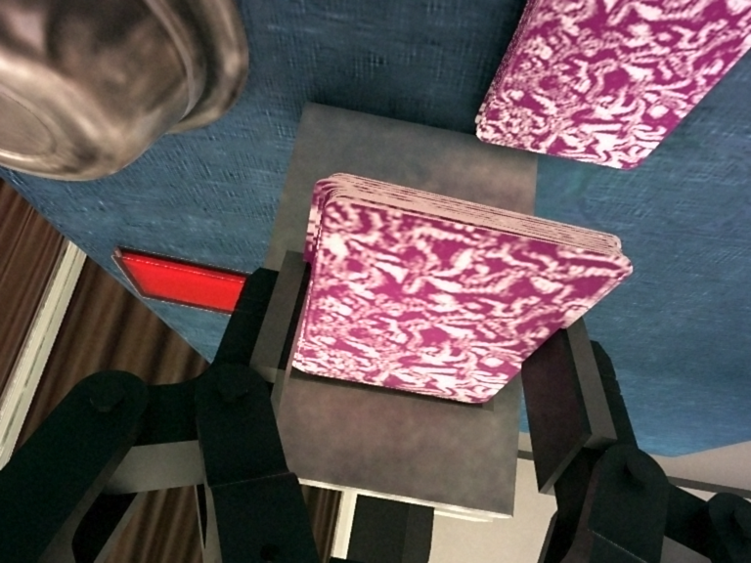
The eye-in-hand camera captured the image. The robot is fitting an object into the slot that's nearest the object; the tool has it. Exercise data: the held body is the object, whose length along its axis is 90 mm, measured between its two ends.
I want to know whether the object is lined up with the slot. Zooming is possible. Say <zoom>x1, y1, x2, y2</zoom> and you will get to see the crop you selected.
<zoom>220, 190, 540, 510</zoom>
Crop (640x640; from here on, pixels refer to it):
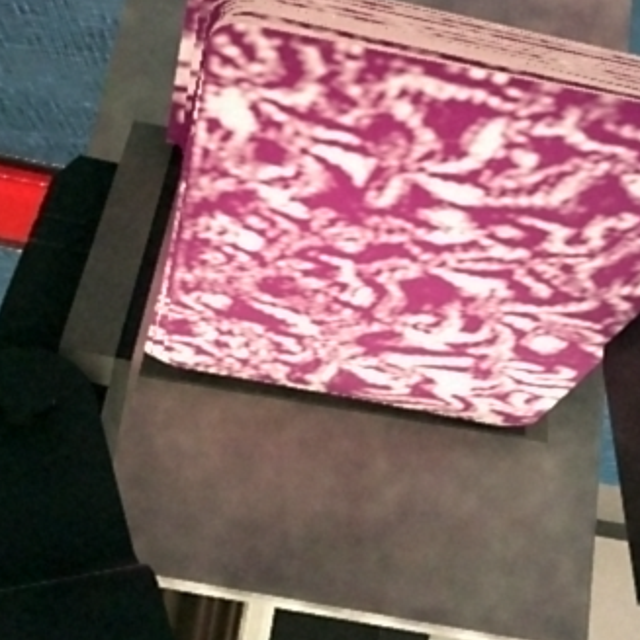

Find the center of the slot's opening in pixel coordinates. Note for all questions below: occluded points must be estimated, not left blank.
(327, 376)

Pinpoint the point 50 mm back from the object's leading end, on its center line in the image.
(412, 239)

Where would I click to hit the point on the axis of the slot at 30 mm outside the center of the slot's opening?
(354, 330)

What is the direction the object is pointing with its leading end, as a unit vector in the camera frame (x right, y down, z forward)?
[-0.18, 0.47, 0.86]

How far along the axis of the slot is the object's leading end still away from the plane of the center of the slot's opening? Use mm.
Unclear from nearly end-on: about 0 to 9 mm. A look from the side would help.

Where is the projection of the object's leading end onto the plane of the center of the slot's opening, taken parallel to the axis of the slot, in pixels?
(328, 379)

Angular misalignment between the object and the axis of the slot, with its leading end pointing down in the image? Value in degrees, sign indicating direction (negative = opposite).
+8

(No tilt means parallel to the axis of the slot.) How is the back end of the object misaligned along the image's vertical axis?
Tilted up

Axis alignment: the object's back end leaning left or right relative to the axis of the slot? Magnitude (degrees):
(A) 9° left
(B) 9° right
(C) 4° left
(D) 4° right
D

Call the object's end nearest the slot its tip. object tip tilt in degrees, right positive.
-4
